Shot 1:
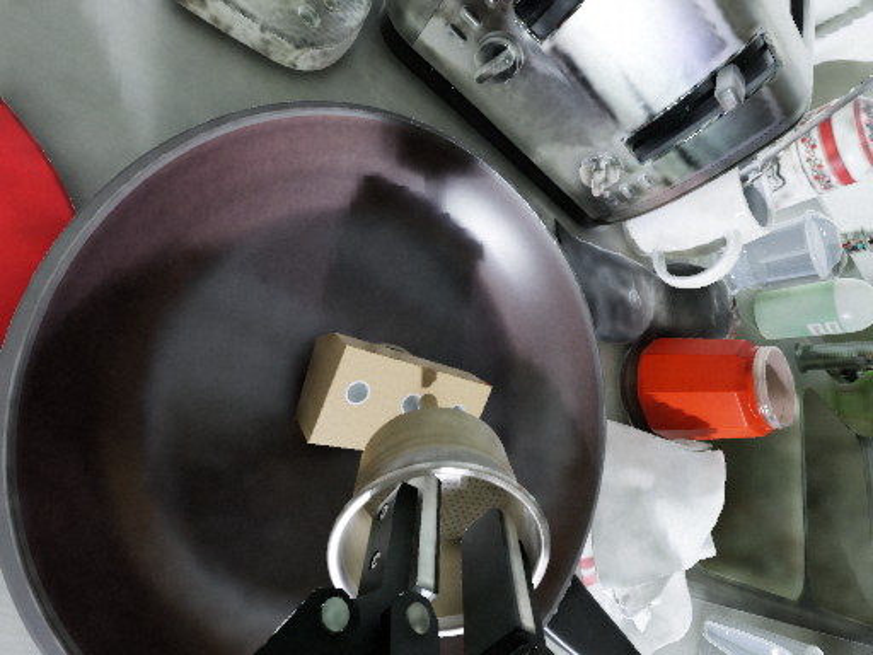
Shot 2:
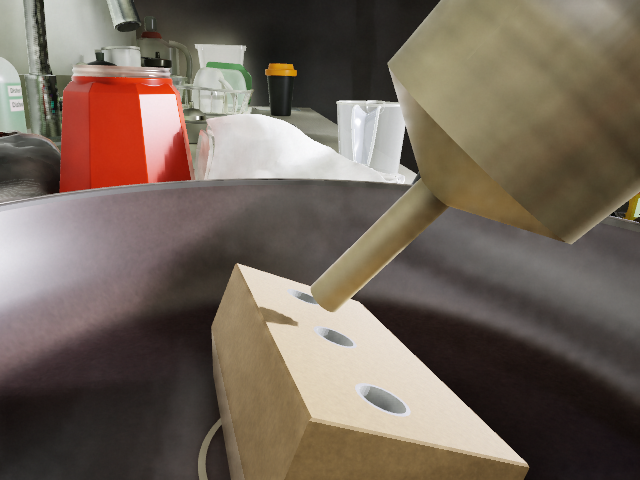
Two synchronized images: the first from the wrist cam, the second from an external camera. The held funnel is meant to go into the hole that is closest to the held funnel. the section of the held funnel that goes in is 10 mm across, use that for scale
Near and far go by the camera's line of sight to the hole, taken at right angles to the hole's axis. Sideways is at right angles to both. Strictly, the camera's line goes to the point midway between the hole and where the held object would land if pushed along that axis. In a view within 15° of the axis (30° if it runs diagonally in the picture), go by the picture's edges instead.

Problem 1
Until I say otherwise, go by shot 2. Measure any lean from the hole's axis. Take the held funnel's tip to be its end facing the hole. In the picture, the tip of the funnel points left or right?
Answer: left
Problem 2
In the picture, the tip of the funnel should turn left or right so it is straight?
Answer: right
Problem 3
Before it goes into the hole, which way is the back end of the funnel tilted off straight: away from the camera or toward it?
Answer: The back end is tilted 16° toward the camera.
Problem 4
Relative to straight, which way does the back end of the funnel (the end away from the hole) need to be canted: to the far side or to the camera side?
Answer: Far side
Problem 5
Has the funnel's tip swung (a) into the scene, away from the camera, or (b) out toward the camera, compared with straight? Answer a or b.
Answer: a
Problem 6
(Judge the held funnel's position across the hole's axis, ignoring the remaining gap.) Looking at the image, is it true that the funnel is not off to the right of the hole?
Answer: Yes
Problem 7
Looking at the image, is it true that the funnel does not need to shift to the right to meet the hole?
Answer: No
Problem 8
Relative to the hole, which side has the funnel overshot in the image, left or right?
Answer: Left
